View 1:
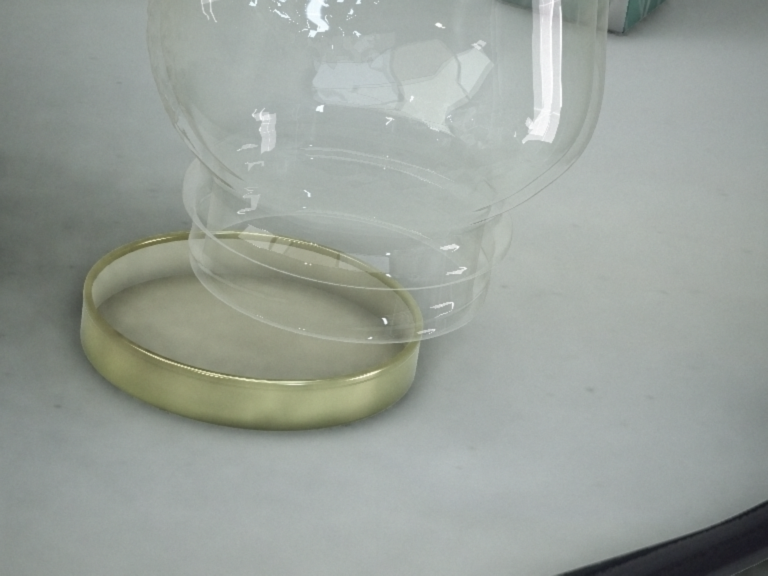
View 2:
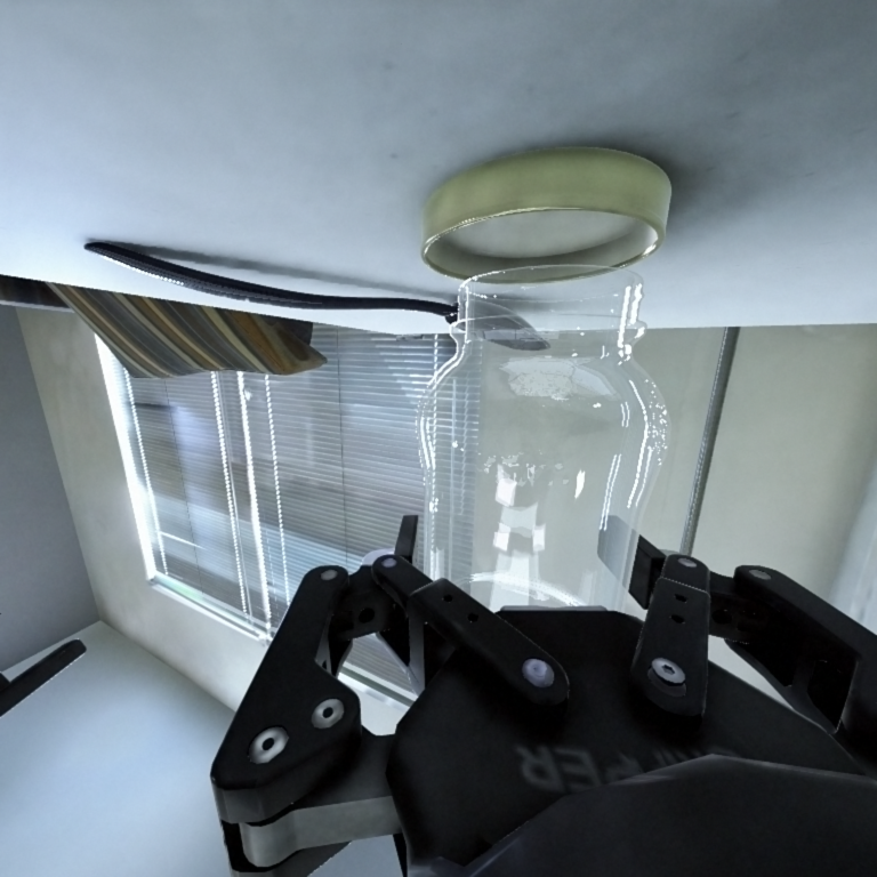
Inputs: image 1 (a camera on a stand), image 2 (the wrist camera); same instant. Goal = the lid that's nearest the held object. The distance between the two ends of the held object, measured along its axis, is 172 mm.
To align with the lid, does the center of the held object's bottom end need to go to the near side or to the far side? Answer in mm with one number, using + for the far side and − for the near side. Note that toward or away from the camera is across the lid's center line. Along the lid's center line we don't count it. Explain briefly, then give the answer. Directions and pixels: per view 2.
View 2: leading end at (544, 286), lid at (531, 258)
View 1: leading end at (337, 275), lid at (254, 301)
Let g be the gap along the axis, d the offset away from view 2's camera, and s the offset to the right in view 2
s ≈ 4.8 mm
In view 2 it looks 8.7 mm out along the axis: 0.96 g + 0.27 d - 0.01 s = 8.7
In view 1 it looks 15.3 mm across the axis (right is positive): 0.99 d - 0.13 s = 15.3
Solving: g = 4.6 mm, d = 16.1 mm
Answer: -16.1
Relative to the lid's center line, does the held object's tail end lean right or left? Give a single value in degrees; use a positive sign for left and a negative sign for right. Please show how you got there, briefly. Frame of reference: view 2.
Leading end at (544, 286)
50 mm back along its center line: (531, 428)
If it were straight, that would be at (532, 429)
The difference has a component of 0.9 px left
At about 2.73 px/mm, that's 0.9 / 2.73 = 0.3 mm
Its tail end leans asin(0.3 / 50) = 0° that way
Answer: 0
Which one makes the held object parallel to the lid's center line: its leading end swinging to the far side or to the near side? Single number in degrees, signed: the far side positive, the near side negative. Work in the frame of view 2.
1
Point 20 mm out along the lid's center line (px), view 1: (266, 207)
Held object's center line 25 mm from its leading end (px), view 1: (355, 158)
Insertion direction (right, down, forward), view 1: [-0.14, 0.90, 0.42]
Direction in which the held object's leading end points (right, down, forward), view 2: [0.02, -0.97, -0.25]
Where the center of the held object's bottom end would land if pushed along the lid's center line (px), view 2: (545, 272)
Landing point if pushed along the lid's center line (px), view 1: (334, 296)
